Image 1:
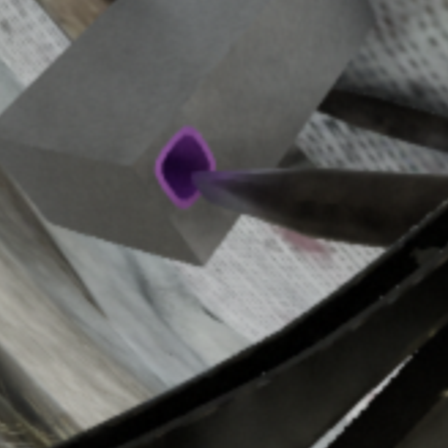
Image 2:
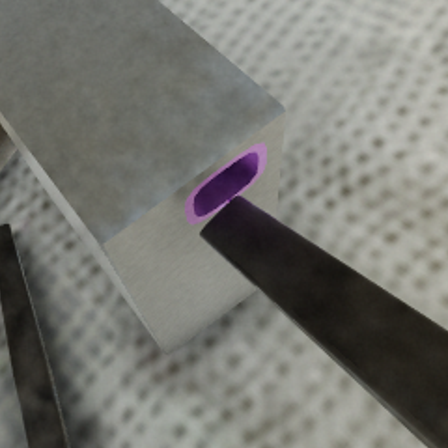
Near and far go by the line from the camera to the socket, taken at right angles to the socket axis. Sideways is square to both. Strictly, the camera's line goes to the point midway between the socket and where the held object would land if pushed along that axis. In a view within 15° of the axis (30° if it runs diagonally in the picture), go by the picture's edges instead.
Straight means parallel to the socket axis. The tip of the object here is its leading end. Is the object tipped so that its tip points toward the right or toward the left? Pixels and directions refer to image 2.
Its tip points toward the left.

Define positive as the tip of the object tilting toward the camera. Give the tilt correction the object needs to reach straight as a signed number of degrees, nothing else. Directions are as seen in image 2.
3

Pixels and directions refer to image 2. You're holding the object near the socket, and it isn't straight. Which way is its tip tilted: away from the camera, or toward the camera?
away

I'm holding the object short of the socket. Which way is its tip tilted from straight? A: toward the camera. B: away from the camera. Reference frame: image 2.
B

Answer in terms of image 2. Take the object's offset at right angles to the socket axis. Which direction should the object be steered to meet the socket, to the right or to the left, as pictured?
It should be steered to the right.
